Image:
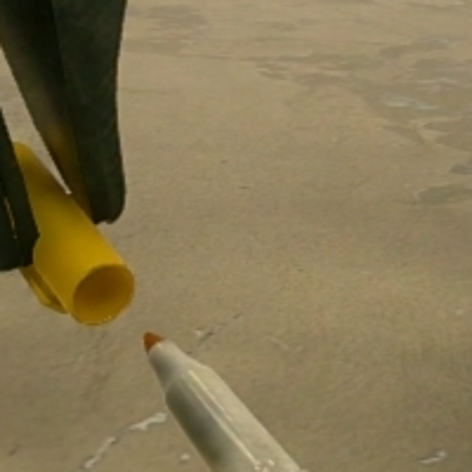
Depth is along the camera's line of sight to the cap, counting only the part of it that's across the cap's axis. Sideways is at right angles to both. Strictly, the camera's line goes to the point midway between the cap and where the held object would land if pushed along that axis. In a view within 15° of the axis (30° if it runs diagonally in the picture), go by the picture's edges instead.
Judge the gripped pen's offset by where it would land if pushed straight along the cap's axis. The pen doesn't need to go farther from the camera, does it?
No, it doesn't.

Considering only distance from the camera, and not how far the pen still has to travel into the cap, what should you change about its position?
Move it closer to the camera

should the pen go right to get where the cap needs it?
no

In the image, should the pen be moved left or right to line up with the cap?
Left

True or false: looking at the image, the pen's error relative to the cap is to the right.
True
